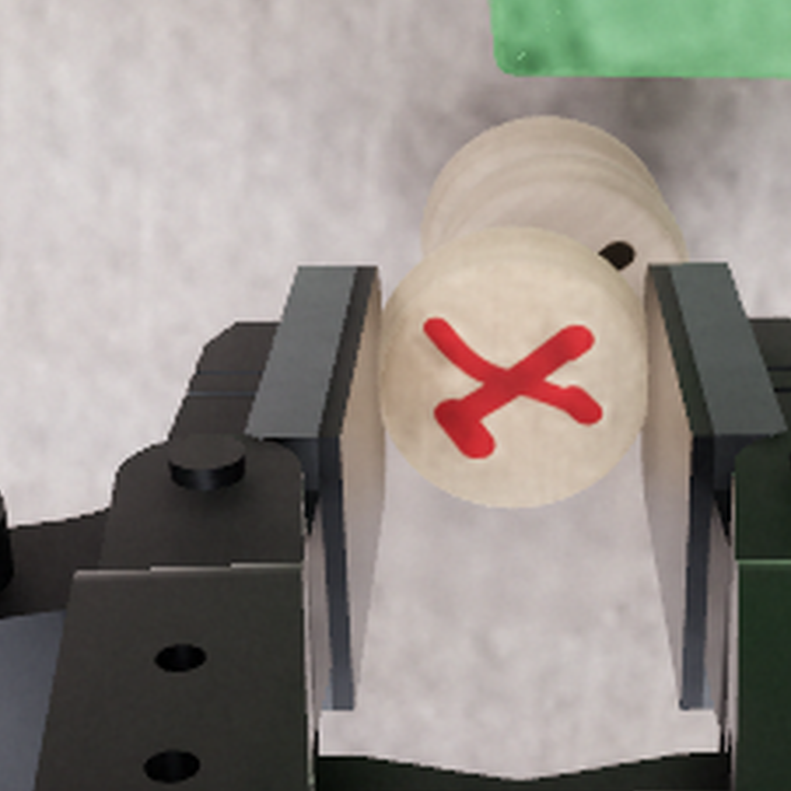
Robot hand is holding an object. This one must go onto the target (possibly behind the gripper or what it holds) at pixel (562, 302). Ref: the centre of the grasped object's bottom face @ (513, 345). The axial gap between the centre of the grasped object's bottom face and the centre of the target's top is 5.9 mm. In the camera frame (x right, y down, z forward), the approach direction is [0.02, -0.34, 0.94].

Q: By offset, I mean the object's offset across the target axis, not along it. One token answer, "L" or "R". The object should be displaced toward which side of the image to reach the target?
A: R

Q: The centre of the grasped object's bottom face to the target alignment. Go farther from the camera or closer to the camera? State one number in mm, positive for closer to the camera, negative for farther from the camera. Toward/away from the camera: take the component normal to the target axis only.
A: +1.5

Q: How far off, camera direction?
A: 1.5 mm too far from the camera.
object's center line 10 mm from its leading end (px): (513, 390)
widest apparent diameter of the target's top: 253 px
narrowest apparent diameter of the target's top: 232 px
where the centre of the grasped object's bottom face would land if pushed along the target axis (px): (512, 320)
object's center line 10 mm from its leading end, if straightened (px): (513, 392)
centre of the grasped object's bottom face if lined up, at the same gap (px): (564, 327)
